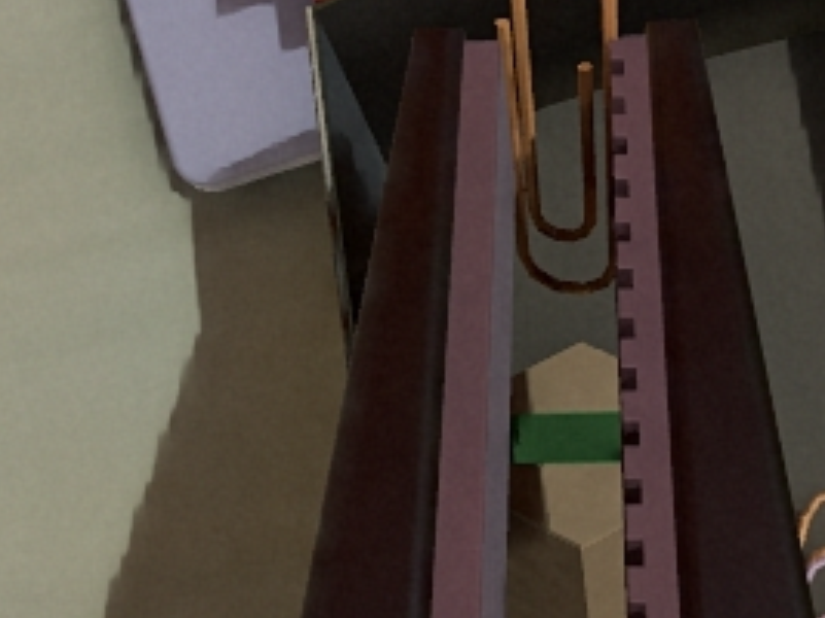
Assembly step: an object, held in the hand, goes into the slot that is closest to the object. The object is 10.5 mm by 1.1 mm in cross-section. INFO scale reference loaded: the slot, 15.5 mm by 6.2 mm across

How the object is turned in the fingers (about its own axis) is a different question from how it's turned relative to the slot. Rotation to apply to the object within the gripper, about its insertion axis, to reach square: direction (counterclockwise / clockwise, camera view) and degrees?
counterclockwise, 12°

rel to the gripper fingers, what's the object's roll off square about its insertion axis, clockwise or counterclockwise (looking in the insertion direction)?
clockwise

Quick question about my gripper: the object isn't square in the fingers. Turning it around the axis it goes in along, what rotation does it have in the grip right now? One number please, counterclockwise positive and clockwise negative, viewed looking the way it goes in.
-12°

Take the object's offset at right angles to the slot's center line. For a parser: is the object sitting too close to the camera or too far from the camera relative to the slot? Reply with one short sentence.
It is too far from the camera.

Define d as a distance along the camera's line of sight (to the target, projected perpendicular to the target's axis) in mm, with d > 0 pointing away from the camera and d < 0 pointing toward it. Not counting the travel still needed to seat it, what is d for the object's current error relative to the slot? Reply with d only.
3.2

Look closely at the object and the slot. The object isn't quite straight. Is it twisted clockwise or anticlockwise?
clockwise
